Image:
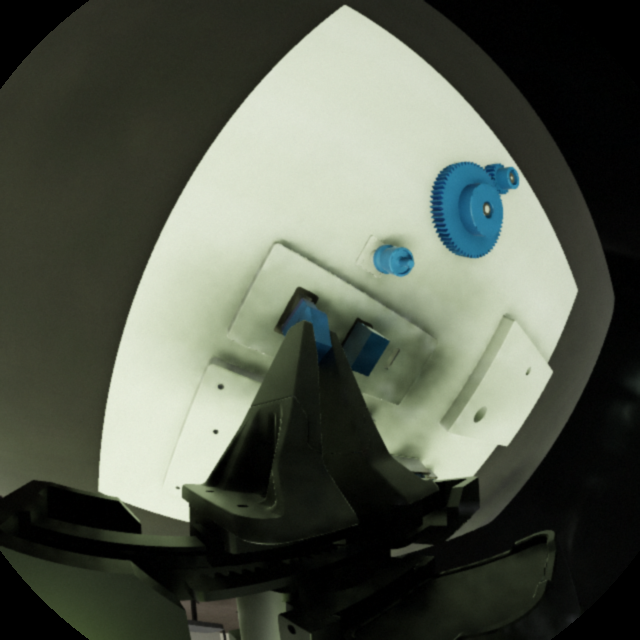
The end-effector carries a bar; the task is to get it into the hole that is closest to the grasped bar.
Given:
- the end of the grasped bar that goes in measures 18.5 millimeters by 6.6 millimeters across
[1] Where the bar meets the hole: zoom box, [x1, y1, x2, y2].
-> [240, 270, 340, 370]
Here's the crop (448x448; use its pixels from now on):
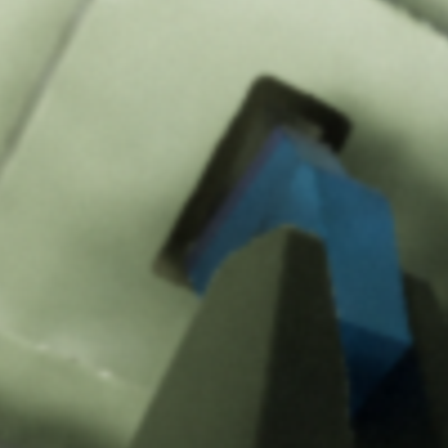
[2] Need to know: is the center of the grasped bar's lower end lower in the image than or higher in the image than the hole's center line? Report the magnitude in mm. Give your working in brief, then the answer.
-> Leading end at (254, 205), hole at (253, 195)
Gap along the axis ≈ 3.8 mm
Pushed straight in, it lands at (247, 195)
Its miss has a component of 0.6 px up in the image
Scale that way ≈ 9.05 px/mm
Offset = 0.6 / 9.05 = 0.1 mm
So: Higher, 0.1 mm
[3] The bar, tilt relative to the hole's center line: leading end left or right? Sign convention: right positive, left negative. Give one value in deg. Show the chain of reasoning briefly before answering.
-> Leading end at (254, 205)
10 mm back along its center line: (285, 263)
If it were straight, that would be at (276, 234)
The difference has a component of 9.2 px right
At about 10.15 px/mm, that's 9.2 / 10.15 = 0.9 mm
Its rear end leans asin(0.9 / 10) = 5° that way, so its leading end points left
So: -5
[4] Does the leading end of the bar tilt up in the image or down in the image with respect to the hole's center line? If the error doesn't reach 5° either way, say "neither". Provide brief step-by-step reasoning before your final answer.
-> Leading end at (254, 205)
10 mm back along its center line: (285, 263)
If it were straight, that would be at (276, 234)
The difference has a component of 31.7 px down in the image
At about 9.83 px/mm, that's 31.7 / 9.83 = 3.2 mm
Its rear end leans asin(3.2 / 10) = 19° that way, so its leading end points up in the image
So: Up
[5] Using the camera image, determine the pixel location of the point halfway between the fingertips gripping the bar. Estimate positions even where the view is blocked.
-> (310, 262)
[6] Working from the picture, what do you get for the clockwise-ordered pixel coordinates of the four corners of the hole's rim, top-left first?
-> (267, 99), (327, 131), (240, 287), (179, 259)
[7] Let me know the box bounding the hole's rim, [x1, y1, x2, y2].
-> [179, 99, 327, 287]
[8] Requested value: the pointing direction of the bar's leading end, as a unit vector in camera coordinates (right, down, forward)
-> [-0.36, -0.57, 0.74]
